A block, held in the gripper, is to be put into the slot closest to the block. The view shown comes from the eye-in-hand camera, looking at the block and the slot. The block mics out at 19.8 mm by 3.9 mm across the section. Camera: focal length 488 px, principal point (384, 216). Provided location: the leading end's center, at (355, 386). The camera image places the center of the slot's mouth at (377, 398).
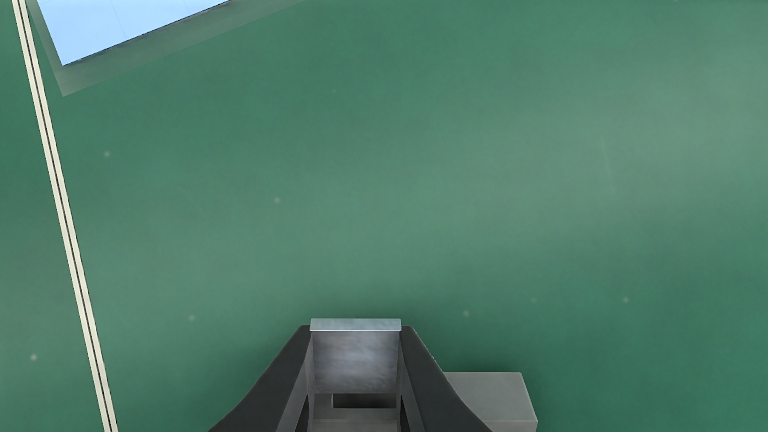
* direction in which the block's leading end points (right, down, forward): [-0.03, 0.86, 0.50]
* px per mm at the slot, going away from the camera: 3.4
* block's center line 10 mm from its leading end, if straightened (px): (355, 355)
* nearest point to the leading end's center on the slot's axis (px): (377, 394)
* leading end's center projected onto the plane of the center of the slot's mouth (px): (356, 390)
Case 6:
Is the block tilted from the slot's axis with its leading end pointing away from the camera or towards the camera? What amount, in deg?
2° away
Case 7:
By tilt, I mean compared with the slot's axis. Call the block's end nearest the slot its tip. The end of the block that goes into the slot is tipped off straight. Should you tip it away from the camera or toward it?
toward
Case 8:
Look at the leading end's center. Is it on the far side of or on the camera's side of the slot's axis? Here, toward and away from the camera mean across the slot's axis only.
far side
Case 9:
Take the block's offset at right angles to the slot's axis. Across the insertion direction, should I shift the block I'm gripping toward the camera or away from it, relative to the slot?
I should shift it toward the camera.
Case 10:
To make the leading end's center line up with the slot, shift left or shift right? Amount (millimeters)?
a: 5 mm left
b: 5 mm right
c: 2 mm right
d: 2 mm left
b
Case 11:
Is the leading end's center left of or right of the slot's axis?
left
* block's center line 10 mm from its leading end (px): (355, 356)
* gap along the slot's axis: 1 mm
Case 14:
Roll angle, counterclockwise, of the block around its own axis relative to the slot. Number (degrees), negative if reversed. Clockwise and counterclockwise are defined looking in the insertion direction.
+1
